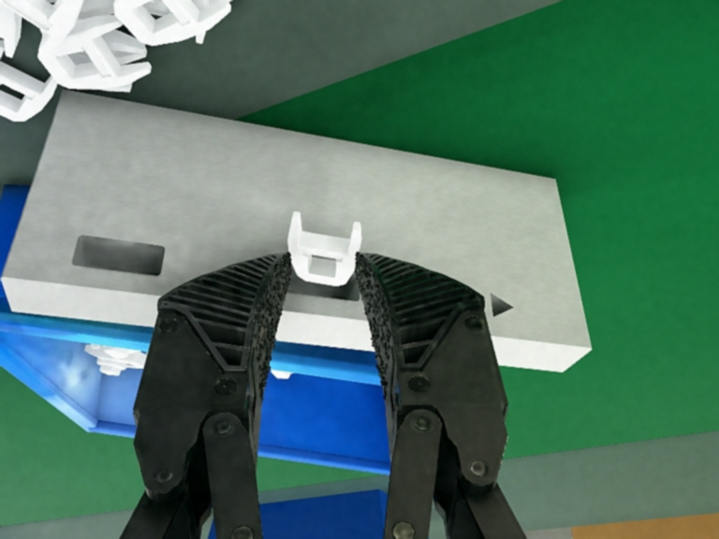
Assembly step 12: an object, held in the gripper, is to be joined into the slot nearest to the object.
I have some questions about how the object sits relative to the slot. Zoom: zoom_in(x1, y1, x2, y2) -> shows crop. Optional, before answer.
zoom_in(250, 180, 410, 340)
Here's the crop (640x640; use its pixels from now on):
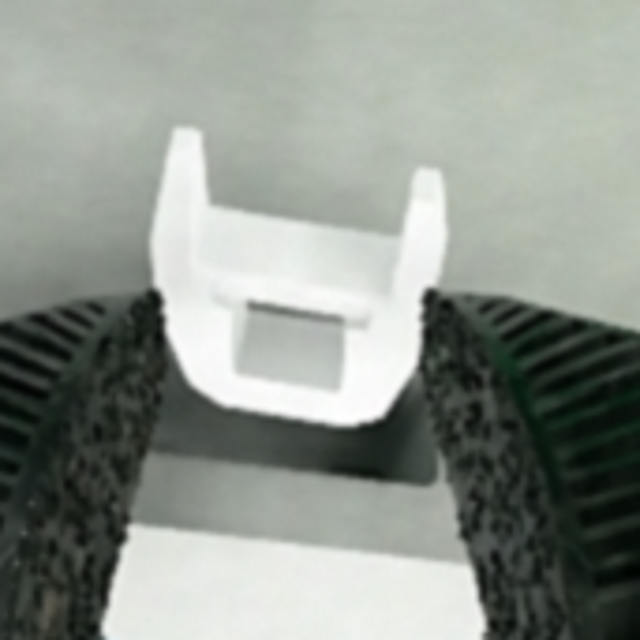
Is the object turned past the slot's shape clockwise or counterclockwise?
clockwise
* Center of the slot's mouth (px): (286, 410)
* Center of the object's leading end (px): (292, 386)
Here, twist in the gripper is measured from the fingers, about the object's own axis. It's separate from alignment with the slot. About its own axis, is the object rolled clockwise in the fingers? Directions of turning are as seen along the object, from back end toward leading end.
Yes
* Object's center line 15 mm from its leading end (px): (296, 288)
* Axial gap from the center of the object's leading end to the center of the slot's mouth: 4 mm
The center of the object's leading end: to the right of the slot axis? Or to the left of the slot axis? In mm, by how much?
0 mm
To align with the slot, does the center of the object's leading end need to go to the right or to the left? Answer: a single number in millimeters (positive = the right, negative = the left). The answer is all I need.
0
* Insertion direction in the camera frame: [-0.26, 0.52, 0.81]
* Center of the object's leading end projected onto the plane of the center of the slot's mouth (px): (281, 411)
